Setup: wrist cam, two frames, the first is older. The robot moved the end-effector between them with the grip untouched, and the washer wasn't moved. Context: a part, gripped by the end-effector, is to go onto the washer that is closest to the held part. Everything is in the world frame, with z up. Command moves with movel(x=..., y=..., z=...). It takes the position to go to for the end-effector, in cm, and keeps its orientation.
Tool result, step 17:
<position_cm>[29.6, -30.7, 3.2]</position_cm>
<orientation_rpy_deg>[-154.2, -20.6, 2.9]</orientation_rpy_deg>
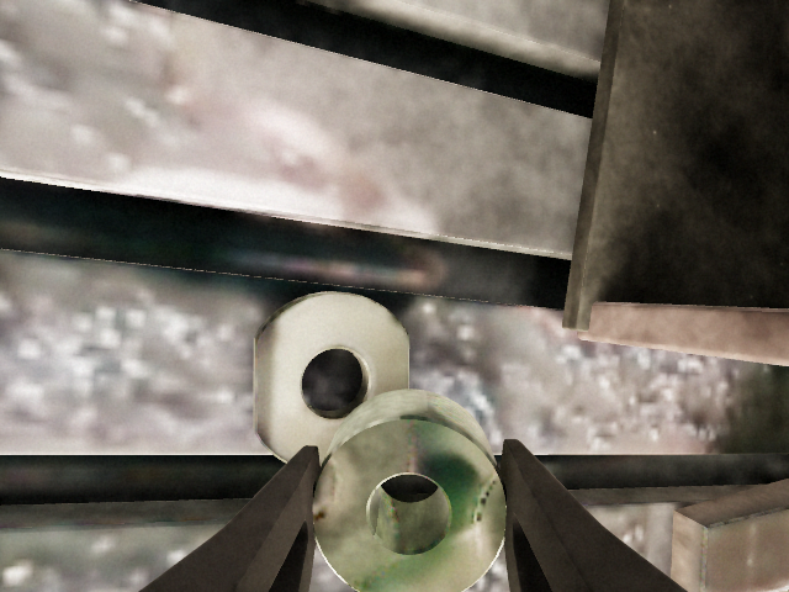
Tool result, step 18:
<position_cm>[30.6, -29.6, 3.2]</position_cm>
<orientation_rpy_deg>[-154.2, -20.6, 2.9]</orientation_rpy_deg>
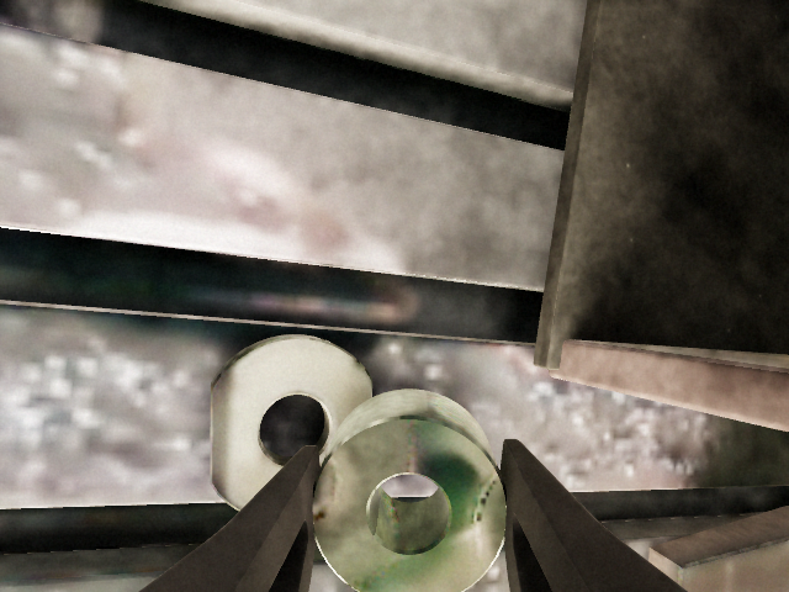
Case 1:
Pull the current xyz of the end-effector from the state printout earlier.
[30.6, -29.6, 3.2]
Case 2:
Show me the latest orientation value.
[-154.2, -20.6, 2.9]
